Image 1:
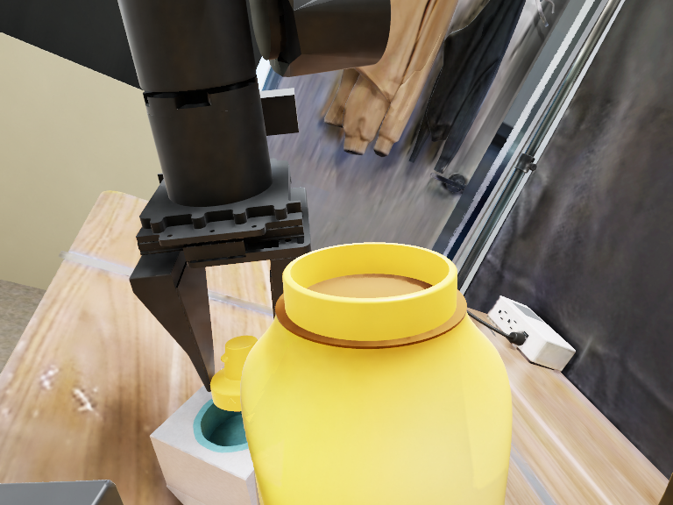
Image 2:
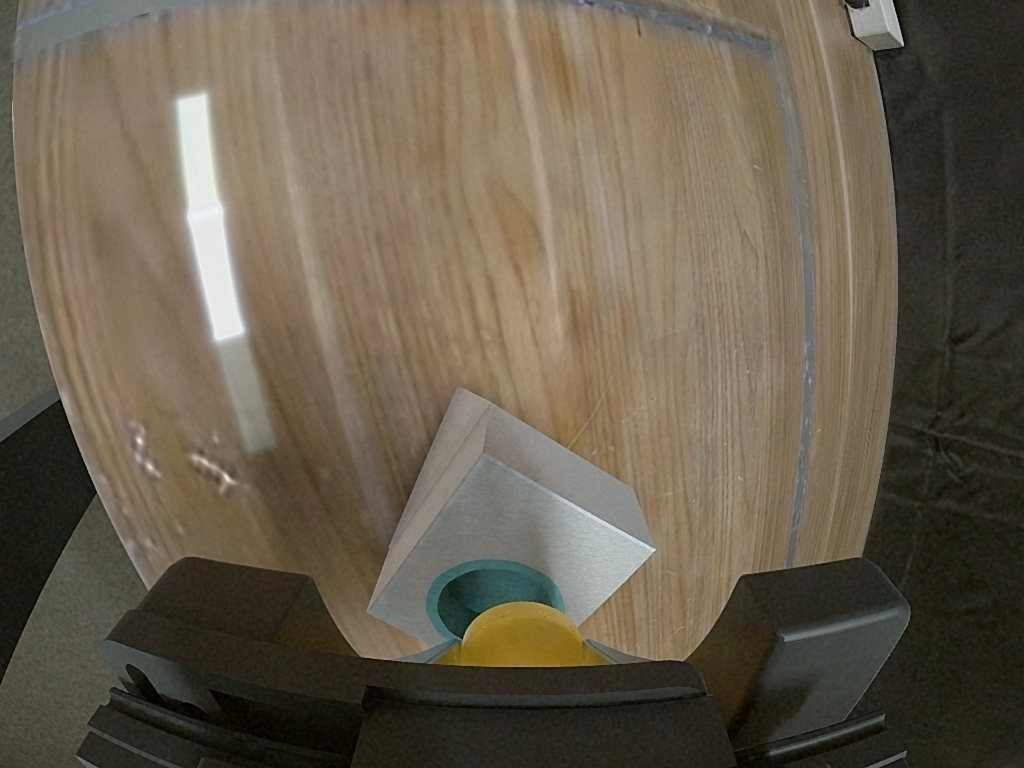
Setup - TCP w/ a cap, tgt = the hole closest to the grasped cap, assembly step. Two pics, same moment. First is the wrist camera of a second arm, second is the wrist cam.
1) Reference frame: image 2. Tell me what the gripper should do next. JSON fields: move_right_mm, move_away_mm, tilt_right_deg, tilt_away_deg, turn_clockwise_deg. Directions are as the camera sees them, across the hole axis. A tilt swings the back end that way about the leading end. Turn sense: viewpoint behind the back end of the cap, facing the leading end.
{"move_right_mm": -10.0, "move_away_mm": -0.2, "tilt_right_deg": 0, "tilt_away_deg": 13, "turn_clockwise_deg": 0}
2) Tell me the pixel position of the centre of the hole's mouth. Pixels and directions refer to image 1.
(237, 417)
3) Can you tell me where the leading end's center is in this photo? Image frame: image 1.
(249, 391)
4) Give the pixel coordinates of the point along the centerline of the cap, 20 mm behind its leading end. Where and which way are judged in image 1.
(244, 359)
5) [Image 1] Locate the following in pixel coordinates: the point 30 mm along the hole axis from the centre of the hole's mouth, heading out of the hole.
(227, 377)
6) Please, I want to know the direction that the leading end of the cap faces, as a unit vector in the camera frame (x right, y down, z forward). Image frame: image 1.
[0.10, 0.96, 0.25]
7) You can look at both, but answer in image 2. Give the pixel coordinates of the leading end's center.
(522, 650)
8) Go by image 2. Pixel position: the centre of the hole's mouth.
(494, 611)
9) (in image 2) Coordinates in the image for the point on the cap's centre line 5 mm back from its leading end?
(522, 659)
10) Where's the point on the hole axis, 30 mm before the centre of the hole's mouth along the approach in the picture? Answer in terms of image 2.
(490, 674)
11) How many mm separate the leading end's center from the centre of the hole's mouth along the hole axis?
18.7 mm
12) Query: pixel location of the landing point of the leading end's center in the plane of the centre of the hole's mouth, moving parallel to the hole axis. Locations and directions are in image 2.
(522, 612)
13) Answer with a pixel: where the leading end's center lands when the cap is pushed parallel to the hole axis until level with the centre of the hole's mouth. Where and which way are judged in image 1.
(254, 415)
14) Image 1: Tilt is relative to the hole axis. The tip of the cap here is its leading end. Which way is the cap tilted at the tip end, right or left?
Left
